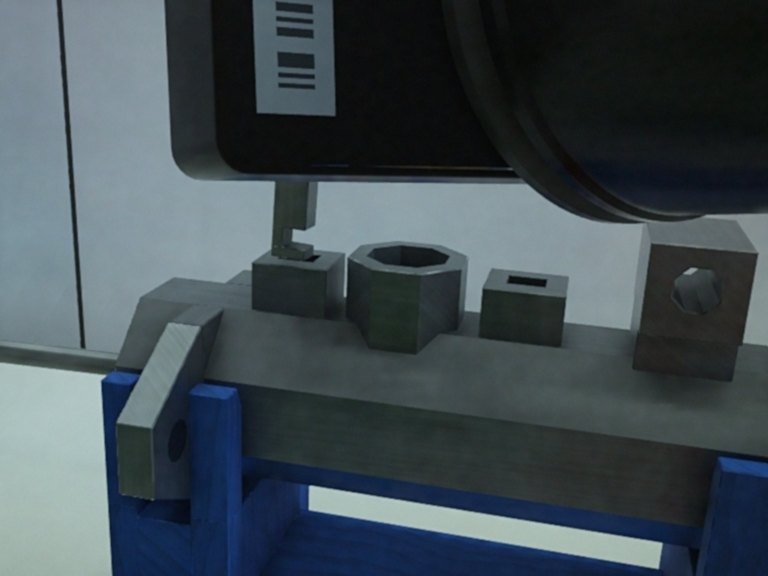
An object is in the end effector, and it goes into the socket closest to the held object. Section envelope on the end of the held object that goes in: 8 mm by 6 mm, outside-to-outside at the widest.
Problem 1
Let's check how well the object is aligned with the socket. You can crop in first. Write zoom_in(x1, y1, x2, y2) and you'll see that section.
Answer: zoom_in(230, 170, 380, 320)
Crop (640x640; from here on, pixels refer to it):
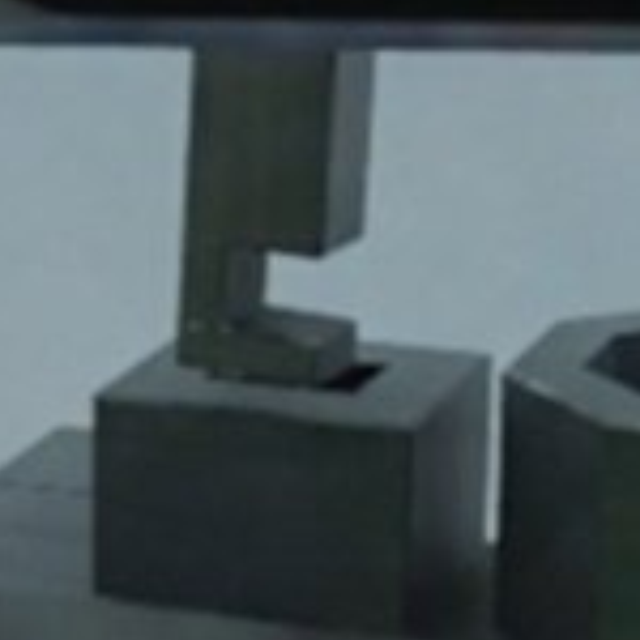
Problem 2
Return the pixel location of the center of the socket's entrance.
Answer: (297, 371)
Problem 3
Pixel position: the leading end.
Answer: (265, 365)
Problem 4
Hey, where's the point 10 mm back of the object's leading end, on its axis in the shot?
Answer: (276, 179)
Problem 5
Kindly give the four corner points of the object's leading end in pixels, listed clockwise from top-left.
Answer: (171, 366), (218, 341), (357, 365), (313, 391)
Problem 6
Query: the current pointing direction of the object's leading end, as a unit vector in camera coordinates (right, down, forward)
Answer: [-0.09, 0.95, 0.29]
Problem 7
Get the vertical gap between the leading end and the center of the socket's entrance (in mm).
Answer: 2.7
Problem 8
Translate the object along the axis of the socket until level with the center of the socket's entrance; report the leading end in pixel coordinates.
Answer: (264, 415)
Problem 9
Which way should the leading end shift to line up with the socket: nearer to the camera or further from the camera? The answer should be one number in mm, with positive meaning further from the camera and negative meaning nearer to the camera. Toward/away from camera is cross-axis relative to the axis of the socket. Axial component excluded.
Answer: 8.7
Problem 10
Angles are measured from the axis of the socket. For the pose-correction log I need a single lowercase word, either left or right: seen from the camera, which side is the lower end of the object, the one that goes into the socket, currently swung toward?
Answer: left
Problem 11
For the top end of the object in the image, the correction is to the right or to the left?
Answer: left
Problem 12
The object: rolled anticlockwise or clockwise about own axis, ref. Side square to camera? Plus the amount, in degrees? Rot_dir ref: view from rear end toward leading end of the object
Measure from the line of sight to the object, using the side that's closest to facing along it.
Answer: 23° clockwise
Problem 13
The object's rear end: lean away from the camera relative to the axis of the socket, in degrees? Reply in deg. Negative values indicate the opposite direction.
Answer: 0
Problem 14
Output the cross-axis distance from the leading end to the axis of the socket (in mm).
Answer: 8.9
